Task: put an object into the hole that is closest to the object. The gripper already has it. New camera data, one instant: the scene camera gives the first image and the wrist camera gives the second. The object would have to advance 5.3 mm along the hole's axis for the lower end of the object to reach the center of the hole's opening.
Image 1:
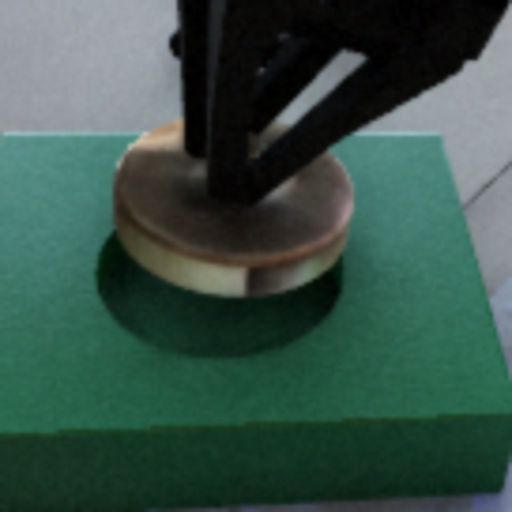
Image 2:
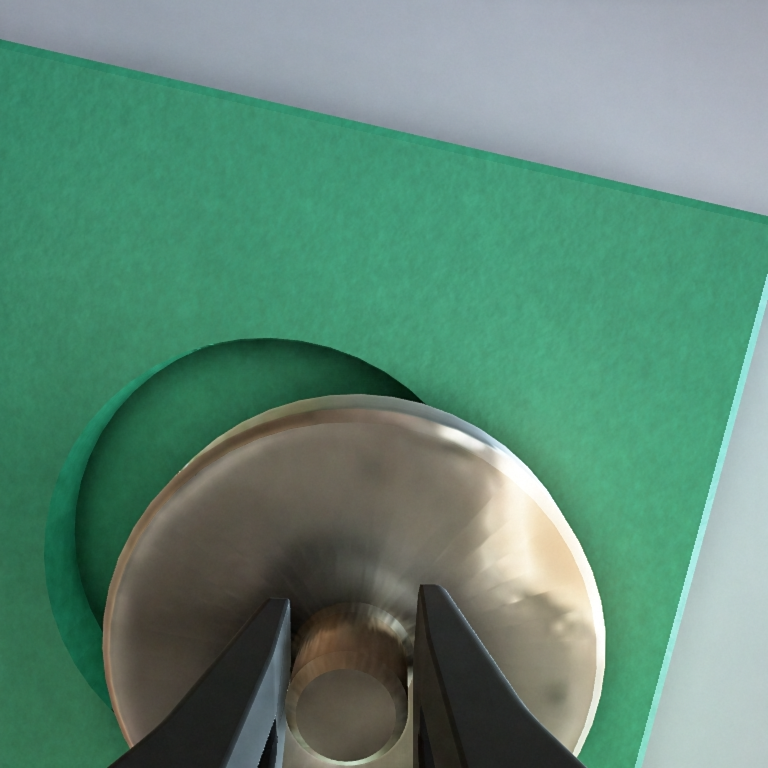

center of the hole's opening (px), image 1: [221, 266]
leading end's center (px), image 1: [232, 217]
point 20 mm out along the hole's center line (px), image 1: [222, 213]
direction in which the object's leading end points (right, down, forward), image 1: [-0.15, 0.78, 0.61]
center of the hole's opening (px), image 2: [267, 561]
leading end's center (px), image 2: [357, 616]
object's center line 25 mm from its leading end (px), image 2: [347, 704]
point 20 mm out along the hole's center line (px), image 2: [246, 608]
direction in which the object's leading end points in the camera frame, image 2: [0.02, -0.16, 0.99]
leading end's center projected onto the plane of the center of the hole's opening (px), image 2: [358, 604]
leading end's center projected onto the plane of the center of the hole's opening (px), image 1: [232, 230]
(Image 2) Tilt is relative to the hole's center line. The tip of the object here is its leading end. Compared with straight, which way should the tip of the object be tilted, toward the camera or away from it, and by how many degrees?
Away from the camera, 4°
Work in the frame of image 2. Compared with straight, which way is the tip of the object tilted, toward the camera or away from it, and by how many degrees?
Toward the camera, 4°
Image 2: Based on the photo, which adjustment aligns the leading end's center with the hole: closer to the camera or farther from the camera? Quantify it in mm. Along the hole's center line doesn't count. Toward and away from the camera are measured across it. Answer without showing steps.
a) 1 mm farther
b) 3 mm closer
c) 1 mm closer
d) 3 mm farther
b
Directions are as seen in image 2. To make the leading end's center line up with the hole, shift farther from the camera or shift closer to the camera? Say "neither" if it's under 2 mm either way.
closer
